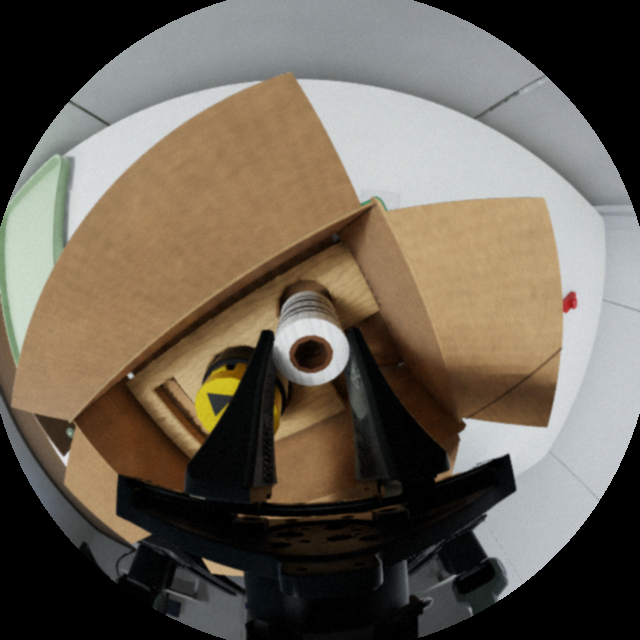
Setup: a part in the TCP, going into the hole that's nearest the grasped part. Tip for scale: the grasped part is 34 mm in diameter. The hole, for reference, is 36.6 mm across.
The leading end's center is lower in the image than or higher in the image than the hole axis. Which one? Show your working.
Leading end at (307, 317), hole at (306, 308)
Gap along the axis ≈ 8.9 mm
Pushed straight in, it lands at (307, 314)
Its miss has a component of 6.5 px toward the bottom of the picture
Scale that way ≈ 1.5 px/mm
Offset = 6.5 / 1.5 = 4.3 mm
Answer: lower
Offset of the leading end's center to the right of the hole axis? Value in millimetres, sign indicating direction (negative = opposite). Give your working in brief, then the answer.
Leading end at (307, 317), hole at (306, 308)
Gap along the axis ≈ 8.9 mm
Pushed straight in, it lands at (307, 314)
Its miss has a component of 1.2 px right
Scale that way ≈ 1.53 px/mm
Offset = 1.2 / 1.53 = 0.8 mm
Answer: 0.8
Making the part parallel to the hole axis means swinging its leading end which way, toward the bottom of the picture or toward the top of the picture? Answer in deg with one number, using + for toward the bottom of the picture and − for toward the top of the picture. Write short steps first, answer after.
Leading end at (307, 317)
30 mm back along its center line: (309, 339)
If it were straight, that would be at (309, 332)
The difference has a component of 6.9 px toward the bottom of the picture
At about 1.92 px/mm, that's 6.9 / 1.92 = 3.6 mm
Its rear end leans asin(3.6 / 30) = 7° that way, so its leading end points toward the top of the picture
Answer: 7
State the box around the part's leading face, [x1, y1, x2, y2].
[280, 291, 335, 342]
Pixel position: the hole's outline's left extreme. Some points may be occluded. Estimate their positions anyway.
(276, 308)
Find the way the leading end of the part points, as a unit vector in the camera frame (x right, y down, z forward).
[-0.08, -0.36, 0.93]
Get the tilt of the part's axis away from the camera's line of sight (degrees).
21 deg
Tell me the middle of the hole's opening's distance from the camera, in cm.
15.0 cm
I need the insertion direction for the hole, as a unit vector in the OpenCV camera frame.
[-0.08, -0.25, 0.97]
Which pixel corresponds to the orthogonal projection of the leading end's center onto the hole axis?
(306, 310)
